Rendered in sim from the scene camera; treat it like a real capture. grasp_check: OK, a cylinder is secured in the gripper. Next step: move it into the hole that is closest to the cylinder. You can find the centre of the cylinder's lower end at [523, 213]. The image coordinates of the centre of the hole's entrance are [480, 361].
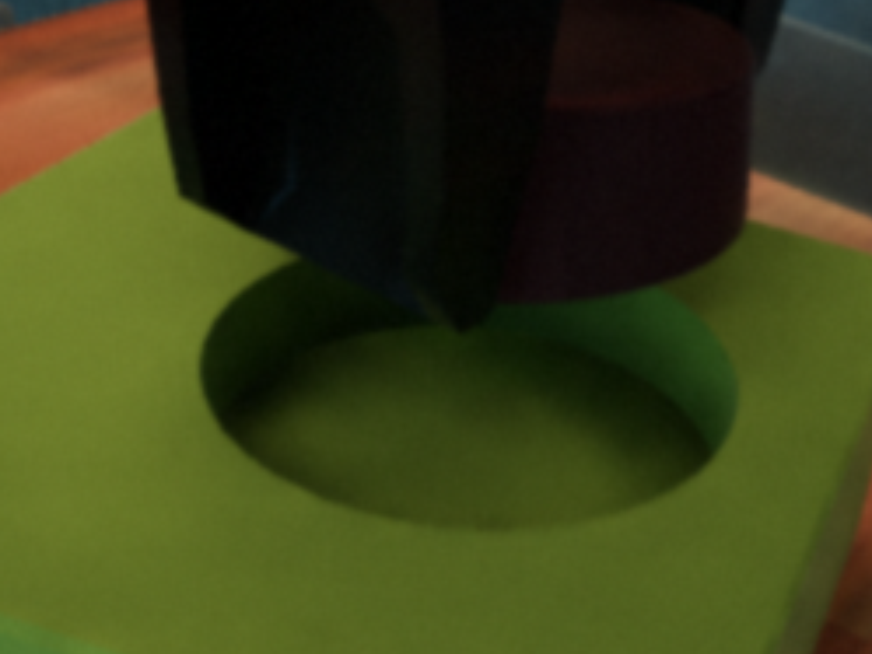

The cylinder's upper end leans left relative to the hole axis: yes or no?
Yes

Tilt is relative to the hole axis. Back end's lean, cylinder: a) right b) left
b

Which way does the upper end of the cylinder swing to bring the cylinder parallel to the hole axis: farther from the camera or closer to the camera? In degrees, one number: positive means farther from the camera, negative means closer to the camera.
-6

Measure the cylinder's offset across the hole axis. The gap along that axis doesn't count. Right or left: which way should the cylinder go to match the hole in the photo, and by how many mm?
Left, 2.4 mm

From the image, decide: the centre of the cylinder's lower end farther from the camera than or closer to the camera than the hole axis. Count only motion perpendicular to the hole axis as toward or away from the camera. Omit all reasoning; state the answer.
Farther

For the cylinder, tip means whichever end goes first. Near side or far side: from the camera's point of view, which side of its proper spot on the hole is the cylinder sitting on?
Far side
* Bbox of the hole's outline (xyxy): [199, 234, 738, 529]
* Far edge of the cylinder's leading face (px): [531, 139]
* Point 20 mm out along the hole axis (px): [501, 136]
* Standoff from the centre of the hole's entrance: 2.8 mm
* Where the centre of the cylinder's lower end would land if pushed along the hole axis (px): [521, 240]
